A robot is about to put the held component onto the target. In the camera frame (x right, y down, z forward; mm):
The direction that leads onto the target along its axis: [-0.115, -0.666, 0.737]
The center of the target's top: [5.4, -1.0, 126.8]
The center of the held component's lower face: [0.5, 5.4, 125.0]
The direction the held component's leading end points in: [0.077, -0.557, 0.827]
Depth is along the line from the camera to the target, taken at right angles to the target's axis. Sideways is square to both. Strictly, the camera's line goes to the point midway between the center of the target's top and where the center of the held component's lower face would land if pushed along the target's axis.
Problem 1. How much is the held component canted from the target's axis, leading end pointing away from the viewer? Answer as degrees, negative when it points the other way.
9.9
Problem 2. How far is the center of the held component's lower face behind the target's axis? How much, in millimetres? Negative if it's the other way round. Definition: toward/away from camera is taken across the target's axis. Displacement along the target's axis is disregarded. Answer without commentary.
2.6
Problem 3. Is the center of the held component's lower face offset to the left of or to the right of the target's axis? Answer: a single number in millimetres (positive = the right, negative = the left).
-6.0
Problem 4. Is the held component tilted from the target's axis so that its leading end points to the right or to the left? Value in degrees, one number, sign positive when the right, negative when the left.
9.5
